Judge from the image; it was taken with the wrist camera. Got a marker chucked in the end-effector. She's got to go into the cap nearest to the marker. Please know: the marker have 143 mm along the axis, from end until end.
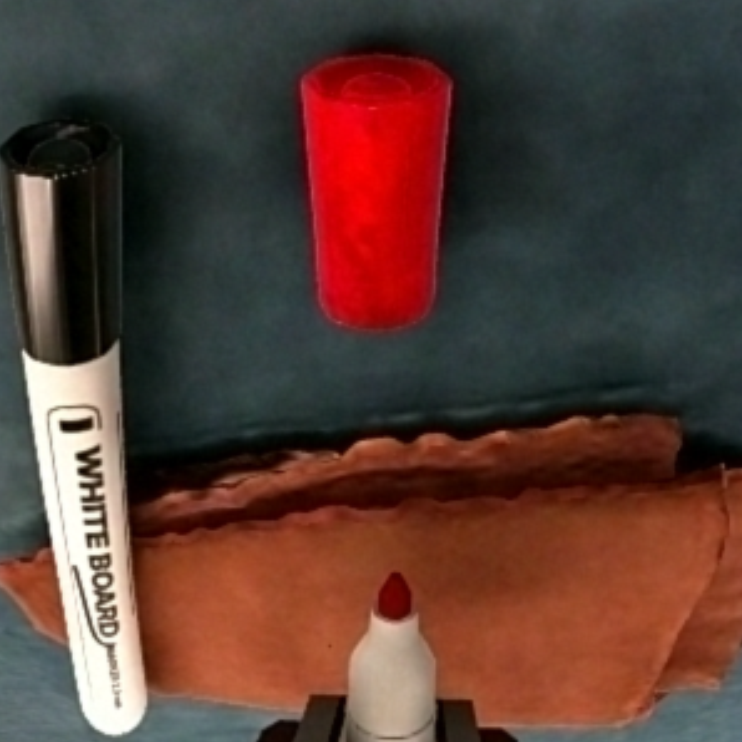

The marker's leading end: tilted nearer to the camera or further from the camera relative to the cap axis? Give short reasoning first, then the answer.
Leading end at x=395, y=575
20 mm back along its center line: x=392, y=678
If it were straight, that would be at x=394, y=657
The difference has a component of 21.4 px nearer to the camera
At about 5.52 px/mm, that's 21.4 / 5.52 = 3.9 mm
Its tail end leans asin(3.9 / 20) = 11° that way, so its leading end points further from the camera
=> further
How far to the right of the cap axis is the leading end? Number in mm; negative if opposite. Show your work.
Leading end at x=395, y=575, cap at x=376, y=298
Gap along the axis ≈ 29.3 mm
Pushed straight in, it lands at x=398, y=411
Its miss has a component of 23.1 px to the right
Scale that way ≈ 8.26 px/mm
Offset = 23.1 / 8.26 = 2.8 mm
=> 2.8
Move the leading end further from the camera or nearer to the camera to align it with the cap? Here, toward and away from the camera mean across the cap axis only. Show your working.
Leading end at x=395, y=575, cap at x=376, y=298
Gap along the axis ≈ 29.3 mm
Pushed straight in, it lands at x=398, y=411
Its miss has a component of 112.7 px nearer to the camera
Scale that way ≈ 4.95 px/mm
Offset = 112.7 / 4.95 = 22.8 mm
=> further
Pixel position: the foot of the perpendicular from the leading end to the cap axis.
x=377, y=458
